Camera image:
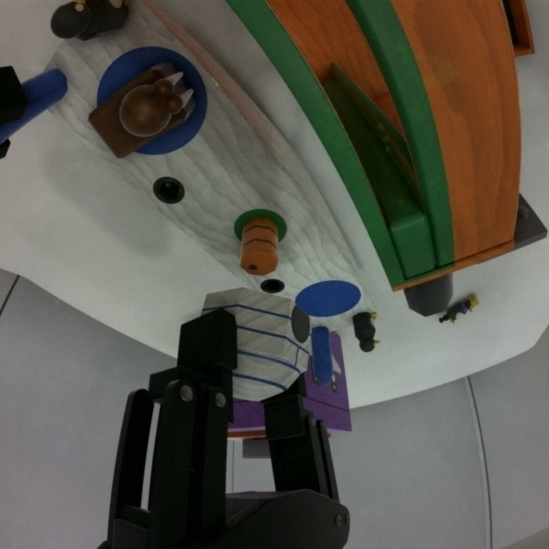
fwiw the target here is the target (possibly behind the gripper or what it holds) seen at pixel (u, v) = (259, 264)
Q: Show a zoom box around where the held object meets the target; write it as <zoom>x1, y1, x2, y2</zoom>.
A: <zoom>150, 220, 350, 420</zoom>
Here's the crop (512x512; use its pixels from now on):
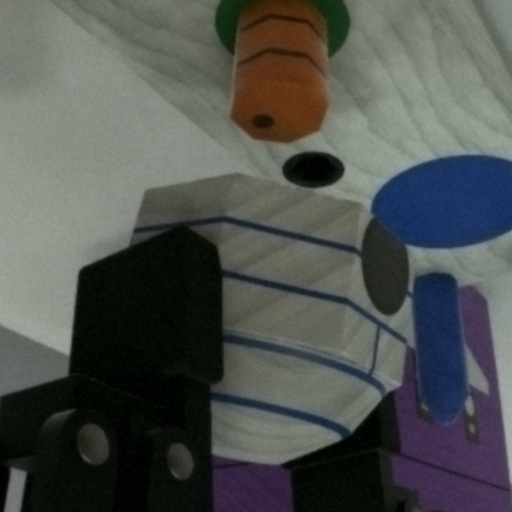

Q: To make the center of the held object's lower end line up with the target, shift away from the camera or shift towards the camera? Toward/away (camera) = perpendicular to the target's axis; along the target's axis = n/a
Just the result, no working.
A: Towards

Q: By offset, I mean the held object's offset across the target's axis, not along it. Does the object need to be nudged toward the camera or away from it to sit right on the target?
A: Toward it

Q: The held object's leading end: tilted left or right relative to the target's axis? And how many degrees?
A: Right, 9.4°

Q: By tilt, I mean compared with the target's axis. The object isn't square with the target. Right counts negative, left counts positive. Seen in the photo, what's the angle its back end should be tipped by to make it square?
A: -9.4°

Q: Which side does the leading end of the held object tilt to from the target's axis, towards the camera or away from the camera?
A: Towards

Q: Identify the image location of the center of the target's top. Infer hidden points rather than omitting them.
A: [278, 115]

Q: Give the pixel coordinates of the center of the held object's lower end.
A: [273, 243]

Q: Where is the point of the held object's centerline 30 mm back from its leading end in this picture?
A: [233, 448]

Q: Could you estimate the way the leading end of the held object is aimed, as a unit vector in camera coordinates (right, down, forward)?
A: [0.15, -0.84, 0.52]

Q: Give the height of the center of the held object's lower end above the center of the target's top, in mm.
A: 21.1 mm

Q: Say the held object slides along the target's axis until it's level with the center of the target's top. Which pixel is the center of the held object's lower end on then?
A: [276, 129]

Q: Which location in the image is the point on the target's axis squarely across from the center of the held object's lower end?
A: [276, 230]
